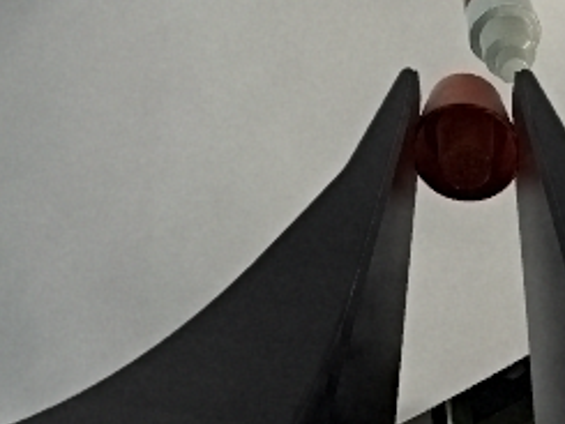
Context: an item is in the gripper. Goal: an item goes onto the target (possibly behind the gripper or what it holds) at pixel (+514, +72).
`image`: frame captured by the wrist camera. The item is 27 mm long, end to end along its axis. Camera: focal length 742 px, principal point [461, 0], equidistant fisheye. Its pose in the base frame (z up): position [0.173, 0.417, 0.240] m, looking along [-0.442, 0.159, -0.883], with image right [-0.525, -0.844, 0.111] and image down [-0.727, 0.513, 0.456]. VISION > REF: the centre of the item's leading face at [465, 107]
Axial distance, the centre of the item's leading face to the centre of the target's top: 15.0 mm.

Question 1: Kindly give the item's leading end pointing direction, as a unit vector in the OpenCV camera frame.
[0.06, -0.25, 0.97]
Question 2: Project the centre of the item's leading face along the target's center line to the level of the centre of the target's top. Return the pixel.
[457, 66]
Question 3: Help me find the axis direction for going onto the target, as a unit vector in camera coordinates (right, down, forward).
[-0.11, -0.46, 0.88]
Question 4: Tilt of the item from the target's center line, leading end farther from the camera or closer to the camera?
farther
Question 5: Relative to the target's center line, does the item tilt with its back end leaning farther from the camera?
no
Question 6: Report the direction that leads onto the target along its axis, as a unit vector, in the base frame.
[0.00, 0.00, -1.00]
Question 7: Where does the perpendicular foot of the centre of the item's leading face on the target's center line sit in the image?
[527, 112]
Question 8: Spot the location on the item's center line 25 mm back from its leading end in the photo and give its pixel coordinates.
[457, 166]
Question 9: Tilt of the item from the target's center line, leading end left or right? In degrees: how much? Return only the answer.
right, 7 degrees
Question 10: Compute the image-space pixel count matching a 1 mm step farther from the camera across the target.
3.8
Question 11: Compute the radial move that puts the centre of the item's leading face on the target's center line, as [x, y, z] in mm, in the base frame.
[-8.5, -9.2, 0.0]
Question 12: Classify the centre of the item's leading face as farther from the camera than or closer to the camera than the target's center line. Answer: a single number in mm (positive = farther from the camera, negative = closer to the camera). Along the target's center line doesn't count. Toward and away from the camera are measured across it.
-5.1
